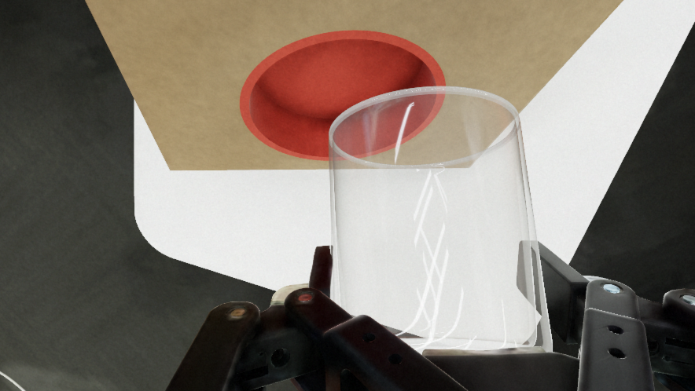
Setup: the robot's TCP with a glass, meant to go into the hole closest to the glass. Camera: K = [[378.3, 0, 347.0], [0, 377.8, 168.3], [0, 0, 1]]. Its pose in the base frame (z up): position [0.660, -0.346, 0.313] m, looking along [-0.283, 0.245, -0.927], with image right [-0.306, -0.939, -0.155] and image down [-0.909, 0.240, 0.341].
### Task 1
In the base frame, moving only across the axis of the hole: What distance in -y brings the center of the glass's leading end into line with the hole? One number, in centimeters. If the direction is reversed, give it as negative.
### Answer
-2.95

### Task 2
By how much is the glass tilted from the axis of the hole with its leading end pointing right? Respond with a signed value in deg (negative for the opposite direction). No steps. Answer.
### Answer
7

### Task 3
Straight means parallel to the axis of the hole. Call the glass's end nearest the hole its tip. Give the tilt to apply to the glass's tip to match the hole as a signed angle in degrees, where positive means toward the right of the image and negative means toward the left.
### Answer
-7°

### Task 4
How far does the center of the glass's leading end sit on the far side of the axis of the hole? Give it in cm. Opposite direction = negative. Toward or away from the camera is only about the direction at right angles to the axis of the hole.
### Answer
0.95

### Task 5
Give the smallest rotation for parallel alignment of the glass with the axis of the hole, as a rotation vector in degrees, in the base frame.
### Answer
[6, 7, 6]

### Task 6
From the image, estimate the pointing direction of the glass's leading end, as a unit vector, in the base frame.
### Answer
[0.77, -0.14, -0.63]

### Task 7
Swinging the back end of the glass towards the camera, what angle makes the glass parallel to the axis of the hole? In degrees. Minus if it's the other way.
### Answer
8

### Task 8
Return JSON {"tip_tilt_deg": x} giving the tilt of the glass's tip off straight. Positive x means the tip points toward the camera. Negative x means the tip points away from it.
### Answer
{"tip_tilt_deg": 8}

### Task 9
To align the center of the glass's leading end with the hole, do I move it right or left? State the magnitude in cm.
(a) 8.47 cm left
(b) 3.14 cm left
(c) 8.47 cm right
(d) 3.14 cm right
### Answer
b
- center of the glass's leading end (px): [420, 134]
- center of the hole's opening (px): [344, 110]
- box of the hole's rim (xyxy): [249, 39, 436, 157]
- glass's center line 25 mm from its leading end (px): [424, 188]
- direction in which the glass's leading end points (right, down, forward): [-0.01, -0.94, 0.33]
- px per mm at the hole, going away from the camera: 1.4

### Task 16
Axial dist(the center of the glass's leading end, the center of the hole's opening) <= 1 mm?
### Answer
no
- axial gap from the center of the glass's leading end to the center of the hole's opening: 1.36 cm
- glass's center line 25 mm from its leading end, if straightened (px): [431, 184]
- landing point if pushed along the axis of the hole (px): [414, 109]
